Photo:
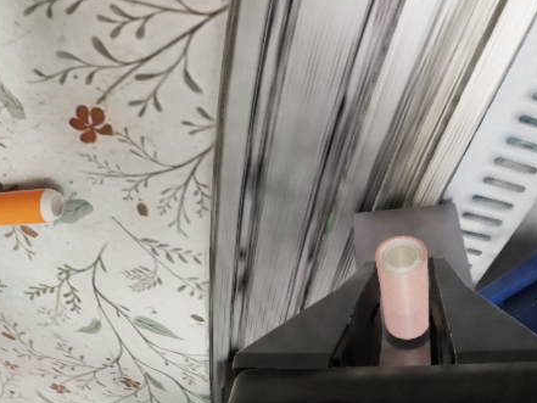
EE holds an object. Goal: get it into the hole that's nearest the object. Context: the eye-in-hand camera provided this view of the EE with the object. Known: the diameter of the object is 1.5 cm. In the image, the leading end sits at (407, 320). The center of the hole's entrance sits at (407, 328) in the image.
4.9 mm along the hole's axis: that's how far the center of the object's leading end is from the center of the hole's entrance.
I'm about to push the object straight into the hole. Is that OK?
Yes. It's lined up and straight, so guide it straight in.
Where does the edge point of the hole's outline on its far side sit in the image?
(406, 307)
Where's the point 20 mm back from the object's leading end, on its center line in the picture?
(404, 285)
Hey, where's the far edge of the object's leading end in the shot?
(406, 301)
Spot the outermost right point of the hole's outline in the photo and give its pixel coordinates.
(432, 326)
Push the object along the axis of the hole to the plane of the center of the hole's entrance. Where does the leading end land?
(408, 327)
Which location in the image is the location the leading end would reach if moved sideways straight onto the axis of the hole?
(407, 320)
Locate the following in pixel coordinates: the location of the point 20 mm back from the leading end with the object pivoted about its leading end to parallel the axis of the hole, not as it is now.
(405, 285)
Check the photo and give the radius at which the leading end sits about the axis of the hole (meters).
0.0003
